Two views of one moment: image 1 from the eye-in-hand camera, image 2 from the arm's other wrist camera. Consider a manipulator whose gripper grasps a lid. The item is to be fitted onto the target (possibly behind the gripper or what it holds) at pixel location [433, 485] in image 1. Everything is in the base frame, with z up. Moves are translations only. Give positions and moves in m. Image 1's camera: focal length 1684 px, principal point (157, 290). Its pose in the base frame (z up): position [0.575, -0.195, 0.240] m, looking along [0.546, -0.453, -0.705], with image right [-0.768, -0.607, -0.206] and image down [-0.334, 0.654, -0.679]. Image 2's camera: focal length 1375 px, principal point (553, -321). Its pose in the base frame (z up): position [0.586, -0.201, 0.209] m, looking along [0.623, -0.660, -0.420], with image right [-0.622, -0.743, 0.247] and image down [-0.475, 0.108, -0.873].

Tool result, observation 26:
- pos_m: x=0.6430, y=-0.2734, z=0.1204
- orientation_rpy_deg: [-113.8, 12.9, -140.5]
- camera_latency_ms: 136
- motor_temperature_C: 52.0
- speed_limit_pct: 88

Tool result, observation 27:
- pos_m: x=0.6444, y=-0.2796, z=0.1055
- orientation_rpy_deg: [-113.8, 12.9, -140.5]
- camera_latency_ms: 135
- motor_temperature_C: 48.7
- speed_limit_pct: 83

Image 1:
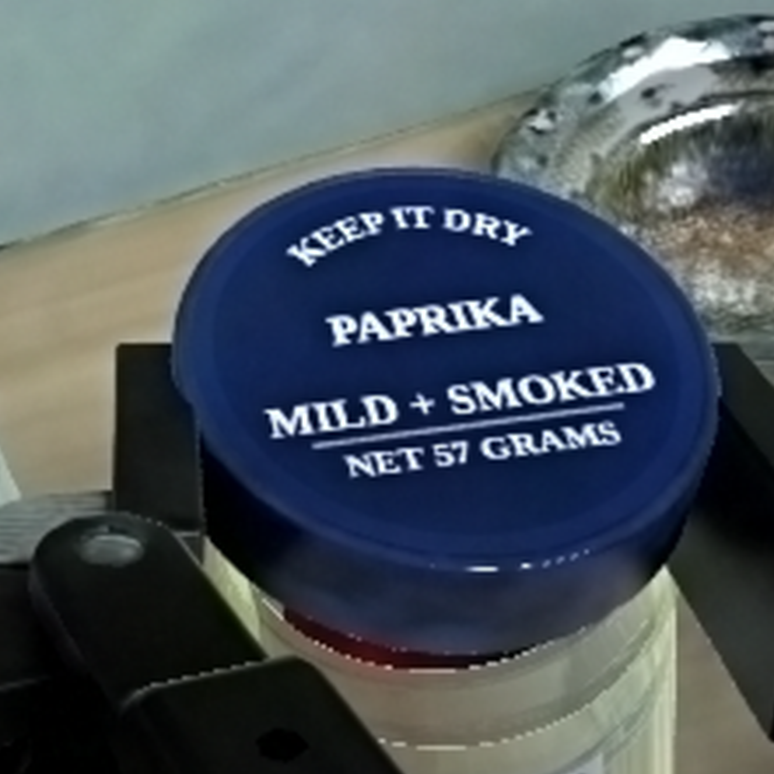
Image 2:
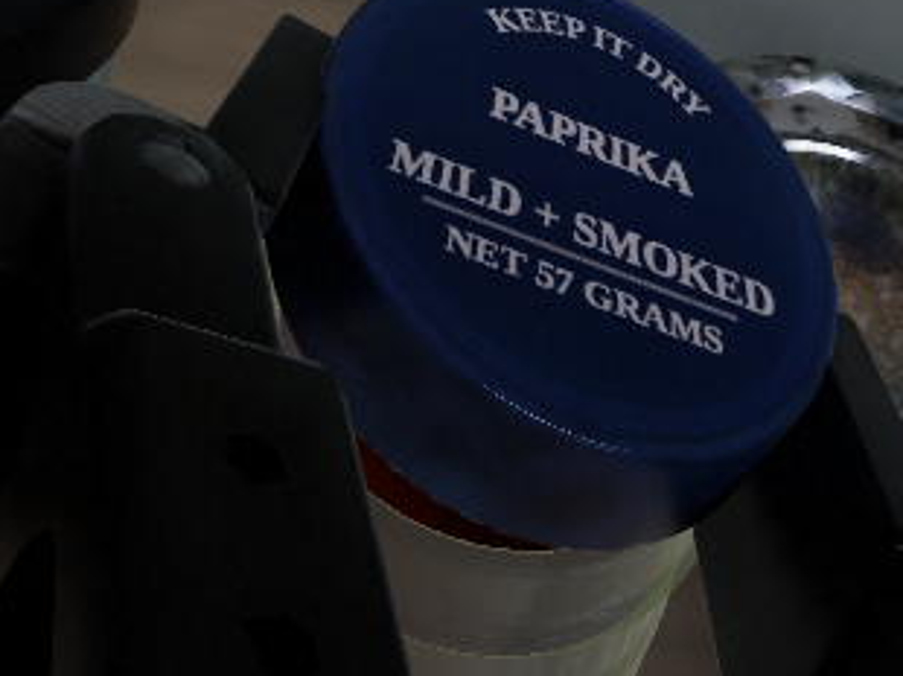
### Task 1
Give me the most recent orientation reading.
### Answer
[-113.8, 12.9, -140.5]
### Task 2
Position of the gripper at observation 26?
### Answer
x=0.6430, y=-0.2734, z=0.1204
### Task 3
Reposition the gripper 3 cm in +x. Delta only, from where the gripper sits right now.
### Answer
x=0.0300, y=0.0000, z=0.0000
